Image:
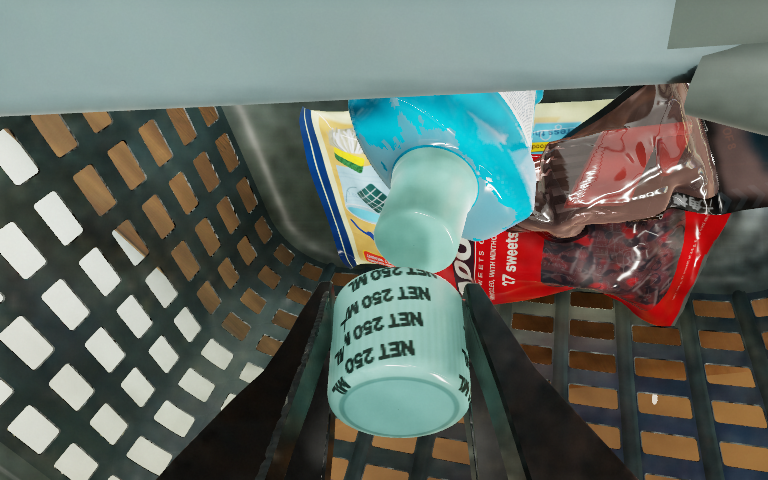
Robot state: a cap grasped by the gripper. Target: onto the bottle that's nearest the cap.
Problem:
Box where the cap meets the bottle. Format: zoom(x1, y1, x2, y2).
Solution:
zoom(230, 90, 530, 390)
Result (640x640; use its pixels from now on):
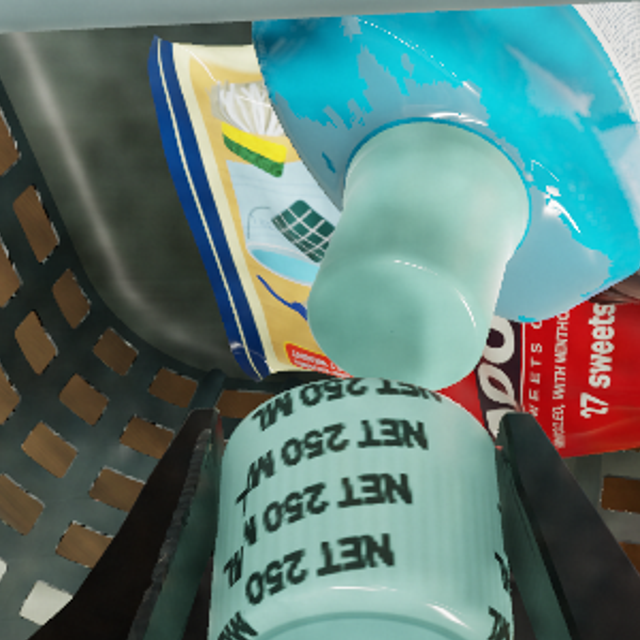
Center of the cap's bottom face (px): (360, 464)
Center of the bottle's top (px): (392, 332)
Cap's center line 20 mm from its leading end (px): (360, 609)
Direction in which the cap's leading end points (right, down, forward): [0.02, -0.68, 0.73]
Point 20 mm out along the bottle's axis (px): (354, 444)
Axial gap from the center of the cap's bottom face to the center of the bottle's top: 18.9 mm
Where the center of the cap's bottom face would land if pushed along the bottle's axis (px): (394, 358)

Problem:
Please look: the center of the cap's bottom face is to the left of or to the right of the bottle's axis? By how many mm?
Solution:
Right, 1.3 mm

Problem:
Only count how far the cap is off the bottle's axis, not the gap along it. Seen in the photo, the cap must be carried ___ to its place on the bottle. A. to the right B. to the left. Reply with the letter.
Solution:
B

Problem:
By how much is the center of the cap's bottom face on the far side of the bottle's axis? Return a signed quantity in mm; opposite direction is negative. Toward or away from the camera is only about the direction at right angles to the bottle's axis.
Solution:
4.7

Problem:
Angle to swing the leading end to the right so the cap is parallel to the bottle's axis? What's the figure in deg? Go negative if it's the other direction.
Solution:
14

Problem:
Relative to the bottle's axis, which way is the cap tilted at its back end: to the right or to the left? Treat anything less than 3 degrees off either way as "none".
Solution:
Right
